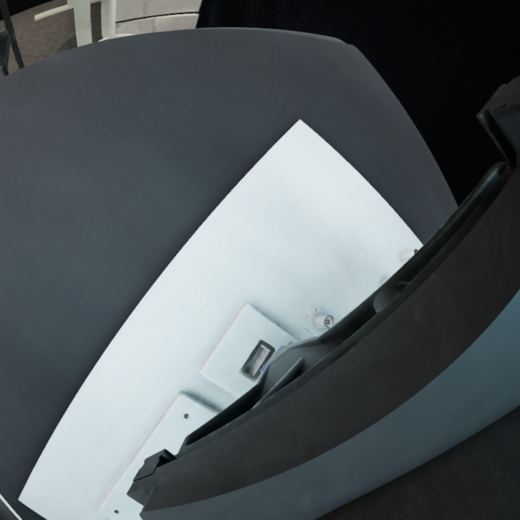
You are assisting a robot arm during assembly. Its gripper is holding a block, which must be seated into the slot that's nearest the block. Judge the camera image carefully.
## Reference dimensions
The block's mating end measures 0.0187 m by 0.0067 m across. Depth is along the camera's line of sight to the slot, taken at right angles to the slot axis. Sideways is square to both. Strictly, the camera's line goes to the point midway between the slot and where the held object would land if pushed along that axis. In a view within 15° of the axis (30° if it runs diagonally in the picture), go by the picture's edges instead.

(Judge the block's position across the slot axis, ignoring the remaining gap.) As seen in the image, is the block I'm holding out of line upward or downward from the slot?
upward
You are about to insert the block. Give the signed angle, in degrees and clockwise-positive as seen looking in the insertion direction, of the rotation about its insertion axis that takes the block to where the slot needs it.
-13.8°
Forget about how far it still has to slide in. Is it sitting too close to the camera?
No
